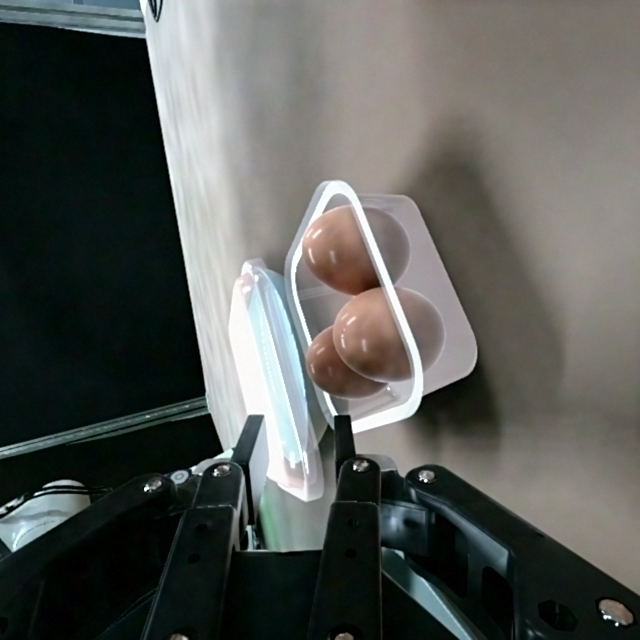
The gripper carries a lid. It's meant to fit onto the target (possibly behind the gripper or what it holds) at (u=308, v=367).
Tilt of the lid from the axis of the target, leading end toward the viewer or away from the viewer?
Toward
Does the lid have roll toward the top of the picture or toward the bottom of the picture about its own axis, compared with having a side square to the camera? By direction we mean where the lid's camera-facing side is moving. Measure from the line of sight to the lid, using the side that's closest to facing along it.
Up
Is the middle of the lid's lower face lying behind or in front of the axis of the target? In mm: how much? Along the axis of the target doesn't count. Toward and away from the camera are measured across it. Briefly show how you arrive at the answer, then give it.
Leading end at [275, 382], target at [308, 367]
Gap along the axis ≈ 15.8 mm
Pushed straight on, it lands at [304, 374]
Its miss has a component of 5.6 px away from the viewer
Scale that way ≈ 0.65 px/mm
Offset = 5.6 / 0.65 = 8.6 mm
Final answer: 8.6 mm behind
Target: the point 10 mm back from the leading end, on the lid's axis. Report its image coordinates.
[255, 387]
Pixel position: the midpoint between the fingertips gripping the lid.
[301, 439]
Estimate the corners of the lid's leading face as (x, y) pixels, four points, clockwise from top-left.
[260, 238], [334, 505], [285, 482], [243, 316]
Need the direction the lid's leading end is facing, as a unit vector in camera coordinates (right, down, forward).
[0.93, -0.20, 0.32]
